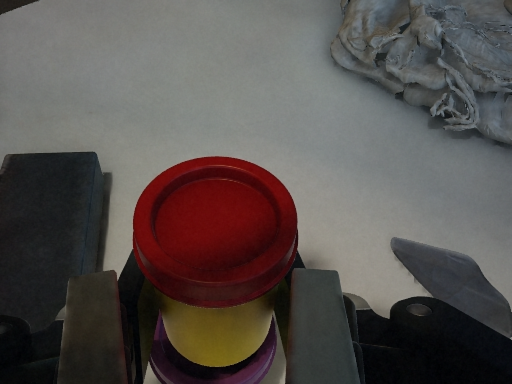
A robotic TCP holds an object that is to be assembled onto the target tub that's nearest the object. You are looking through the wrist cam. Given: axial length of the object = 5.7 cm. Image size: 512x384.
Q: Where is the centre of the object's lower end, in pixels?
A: [217, 316]
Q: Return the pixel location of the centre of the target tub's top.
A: [211, 327]
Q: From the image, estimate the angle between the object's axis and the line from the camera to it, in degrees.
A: 26.7°
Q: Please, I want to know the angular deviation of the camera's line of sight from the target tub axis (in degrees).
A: 26.6°
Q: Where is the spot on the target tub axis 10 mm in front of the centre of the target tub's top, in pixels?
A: [211, 314]
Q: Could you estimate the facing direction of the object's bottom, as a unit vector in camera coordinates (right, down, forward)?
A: [-0.05, 0.65, 0.76]
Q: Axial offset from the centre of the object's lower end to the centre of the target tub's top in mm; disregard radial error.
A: 14.3 mm
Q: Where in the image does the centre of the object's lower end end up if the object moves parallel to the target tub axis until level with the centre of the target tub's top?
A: [218, 335]
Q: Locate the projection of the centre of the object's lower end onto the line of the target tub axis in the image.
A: [210, 307]
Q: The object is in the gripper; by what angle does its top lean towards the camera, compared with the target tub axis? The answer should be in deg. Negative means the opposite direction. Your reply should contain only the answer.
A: 1.1
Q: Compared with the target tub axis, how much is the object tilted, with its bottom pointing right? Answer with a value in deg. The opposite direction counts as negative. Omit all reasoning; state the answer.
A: -0.1
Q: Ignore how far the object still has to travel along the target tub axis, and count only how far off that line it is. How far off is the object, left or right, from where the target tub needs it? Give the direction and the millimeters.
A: 2.3 mm right
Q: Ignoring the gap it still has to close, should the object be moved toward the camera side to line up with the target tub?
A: No
